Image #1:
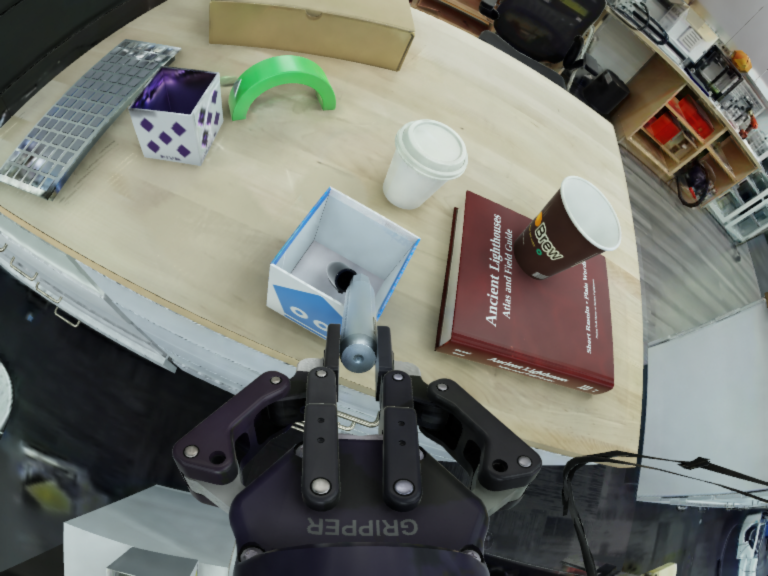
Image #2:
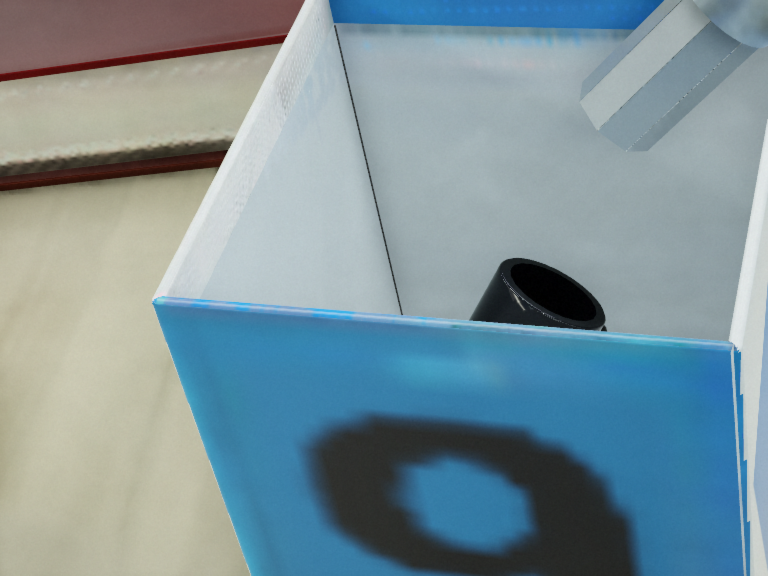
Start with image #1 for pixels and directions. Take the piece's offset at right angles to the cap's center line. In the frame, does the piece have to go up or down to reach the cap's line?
It has to go down in the frame.
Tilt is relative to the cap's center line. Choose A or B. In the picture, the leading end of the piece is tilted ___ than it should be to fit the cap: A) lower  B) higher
B
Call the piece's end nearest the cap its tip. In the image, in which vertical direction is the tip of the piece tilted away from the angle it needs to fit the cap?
Up
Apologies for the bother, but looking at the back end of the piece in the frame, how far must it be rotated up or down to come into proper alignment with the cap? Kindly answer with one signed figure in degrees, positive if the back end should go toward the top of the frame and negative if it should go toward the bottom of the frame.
+2.8°
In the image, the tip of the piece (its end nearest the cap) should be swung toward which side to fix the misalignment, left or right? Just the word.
left
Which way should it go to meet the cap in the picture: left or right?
Left
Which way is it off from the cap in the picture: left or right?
Right
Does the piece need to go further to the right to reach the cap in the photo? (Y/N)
N
